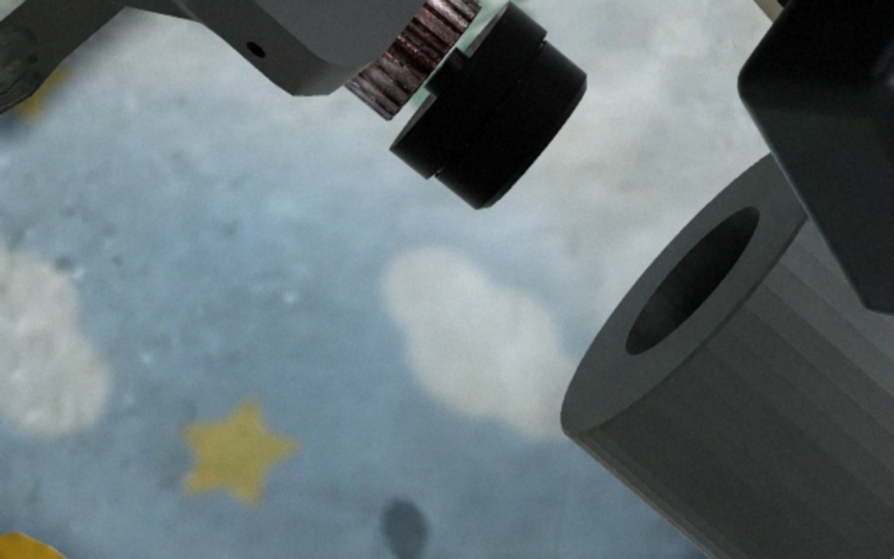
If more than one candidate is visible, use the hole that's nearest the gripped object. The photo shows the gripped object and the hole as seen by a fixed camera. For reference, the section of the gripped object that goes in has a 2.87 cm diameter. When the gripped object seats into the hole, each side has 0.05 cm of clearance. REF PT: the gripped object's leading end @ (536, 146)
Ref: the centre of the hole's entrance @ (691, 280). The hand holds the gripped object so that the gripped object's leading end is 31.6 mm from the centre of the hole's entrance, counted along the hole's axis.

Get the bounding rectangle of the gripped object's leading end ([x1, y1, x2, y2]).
[481, 78, 593, 215]

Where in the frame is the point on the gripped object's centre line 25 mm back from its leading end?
(407, 41)

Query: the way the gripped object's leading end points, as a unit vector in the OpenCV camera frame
[0.77, 0.62, 0.10]

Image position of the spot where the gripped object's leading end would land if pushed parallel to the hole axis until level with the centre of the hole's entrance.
(690, 282)

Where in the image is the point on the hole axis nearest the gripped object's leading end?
(537, 145)

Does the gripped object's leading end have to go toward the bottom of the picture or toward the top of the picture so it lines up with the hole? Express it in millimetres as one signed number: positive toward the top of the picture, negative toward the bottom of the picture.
0

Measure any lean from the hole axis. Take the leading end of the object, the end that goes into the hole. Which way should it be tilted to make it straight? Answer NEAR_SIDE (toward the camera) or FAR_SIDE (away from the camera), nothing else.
FAR_SIDE

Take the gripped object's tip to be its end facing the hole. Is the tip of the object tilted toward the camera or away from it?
toward

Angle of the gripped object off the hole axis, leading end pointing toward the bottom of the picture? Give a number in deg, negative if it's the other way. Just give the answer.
-2

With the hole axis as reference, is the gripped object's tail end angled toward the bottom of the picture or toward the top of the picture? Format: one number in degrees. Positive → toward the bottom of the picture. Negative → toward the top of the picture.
2
